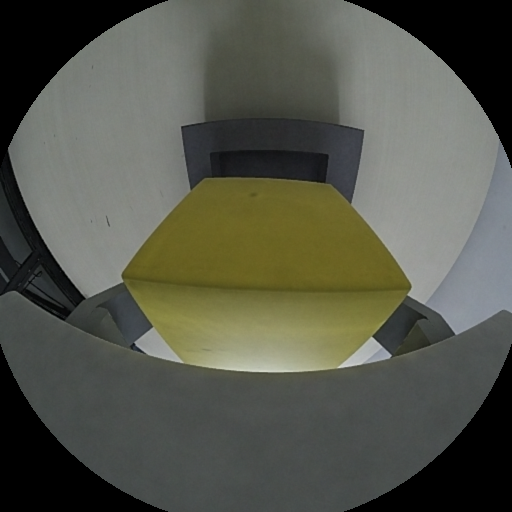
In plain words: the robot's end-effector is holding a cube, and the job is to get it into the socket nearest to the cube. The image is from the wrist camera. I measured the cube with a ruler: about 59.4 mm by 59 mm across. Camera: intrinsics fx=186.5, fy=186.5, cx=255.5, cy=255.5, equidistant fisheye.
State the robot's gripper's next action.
Tilt the cube's tail end 2° to the far side, pivoting on its leading end. Roll it 2° counterclockwise, as seen from its tail end. Shift the cube 1.7 mm right and 9.8 mm to the near side. Then push it straight in.
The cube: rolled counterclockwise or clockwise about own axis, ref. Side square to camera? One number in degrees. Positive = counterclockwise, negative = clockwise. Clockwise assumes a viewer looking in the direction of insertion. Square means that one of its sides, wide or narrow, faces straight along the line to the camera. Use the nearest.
-3
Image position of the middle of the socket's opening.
[268, 204]
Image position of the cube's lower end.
[265, 233]
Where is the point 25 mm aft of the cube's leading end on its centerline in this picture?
[265, 265]
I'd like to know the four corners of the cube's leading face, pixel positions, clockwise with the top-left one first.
[203, 177], [331, 183], [309, 276], [215, 272]
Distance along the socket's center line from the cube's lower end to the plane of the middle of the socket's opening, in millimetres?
15.4 mm
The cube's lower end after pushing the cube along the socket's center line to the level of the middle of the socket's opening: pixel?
[265, 219]
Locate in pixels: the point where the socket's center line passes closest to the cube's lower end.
[268, 217]
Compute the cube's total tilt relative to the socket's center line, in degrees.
2
